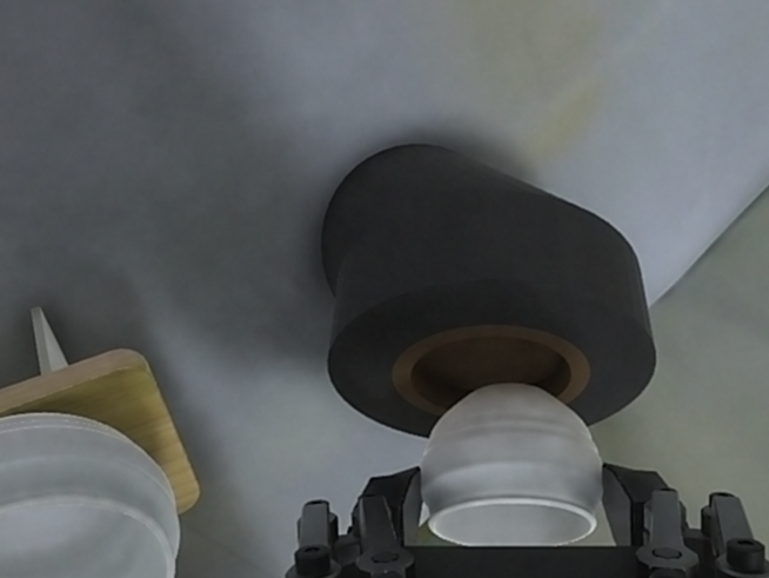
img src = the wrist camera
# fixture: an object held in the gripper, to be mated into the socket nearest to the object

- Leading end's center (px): (508, 402)
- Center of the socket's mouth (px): (490, 379)
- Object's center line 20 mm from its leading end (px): (510, 455)
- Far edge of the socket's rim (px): (492, 415)
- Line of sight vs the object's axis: 64 deg
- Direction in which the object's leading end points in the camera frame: [0.02, -0.84, 0.54]
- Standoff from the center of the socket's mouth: 4 mm
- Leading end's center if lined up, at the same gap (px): (490, 389)
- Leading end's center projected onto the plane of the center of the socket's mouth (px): (508, 392)
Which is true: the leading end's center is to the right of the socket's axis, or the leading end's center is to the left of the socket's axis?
Right
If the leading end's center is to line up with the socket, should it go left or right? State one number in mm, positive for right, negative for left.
-6
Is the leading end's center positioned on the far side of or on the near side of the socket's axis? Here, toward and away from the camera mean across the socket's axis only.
Far side
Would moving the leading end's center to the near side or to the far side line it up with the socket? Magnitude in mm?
10 mm to the near side
